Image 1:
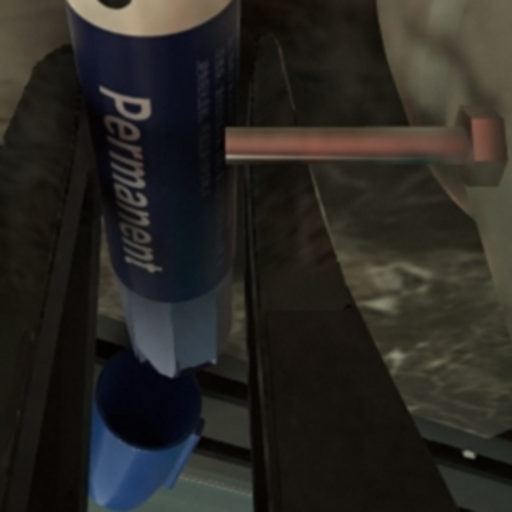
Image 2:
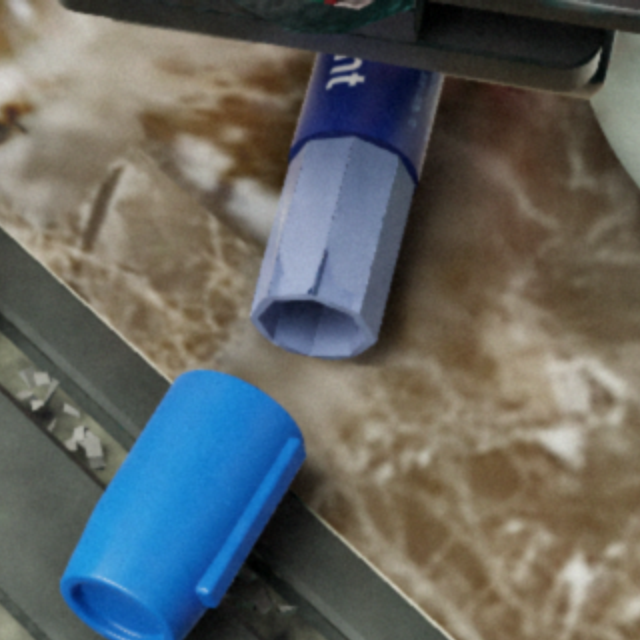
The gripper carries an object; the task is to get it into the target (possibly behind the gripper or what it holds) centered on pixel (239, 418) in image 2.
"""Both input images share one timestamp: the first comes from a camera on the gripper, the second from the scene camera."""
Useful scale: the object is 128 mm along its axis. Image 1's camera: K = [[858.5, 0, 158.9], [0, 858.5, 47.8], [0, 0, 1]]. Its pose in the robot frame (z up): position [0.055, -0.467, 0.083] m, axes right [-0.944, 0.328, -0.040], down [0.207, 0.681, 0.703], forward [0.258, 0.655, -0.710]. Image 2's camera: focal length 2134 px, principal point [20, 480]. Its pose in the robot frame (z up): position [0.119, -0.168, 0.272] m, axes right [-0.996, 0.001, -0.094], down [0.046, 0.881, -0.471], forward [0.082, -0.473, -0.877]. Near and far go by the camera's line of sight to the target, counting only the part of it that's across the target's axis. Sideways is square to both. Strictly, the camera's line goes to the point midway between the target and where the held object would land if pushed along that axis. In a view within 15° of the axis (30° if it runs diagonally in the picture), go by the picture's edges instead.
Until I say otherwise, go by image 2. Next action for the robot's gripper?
Tilt the object's tail end 14 deg to the right, pivoting on its leading end. Shift the object 2.1 mm to the left and 2.7 mm nearer to the camera. Then slide it straight in.

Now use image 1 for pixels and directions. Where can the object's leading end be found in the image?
[178, 328]

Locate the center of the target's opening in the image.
[149, 395]

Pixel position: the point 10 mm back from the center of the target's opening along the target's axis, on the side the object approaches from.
[159, 370]

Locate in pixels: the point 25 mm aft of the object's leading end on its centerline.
[173, 254]

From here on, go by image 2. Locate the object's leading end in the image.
[312, 328]

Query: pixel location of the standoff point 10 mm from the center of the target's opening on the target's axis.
[272, 364]

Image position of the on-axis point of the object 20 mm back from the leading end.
[342, 214]

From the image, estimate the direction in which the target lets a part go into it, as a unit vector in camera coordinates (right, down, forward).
[-0.51, 0.76, -0.40]

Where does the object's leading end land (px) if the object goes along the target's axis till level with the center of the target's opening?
[247, 434]

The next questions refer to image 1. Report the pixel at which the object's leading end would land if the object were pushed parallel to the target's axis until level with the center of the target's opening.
[157, 380]

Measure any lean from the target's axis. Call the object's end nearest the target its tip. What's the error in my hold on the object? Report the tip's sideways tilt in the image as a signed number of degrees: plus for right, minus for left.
12°

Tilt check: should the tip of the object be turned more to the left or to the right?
left
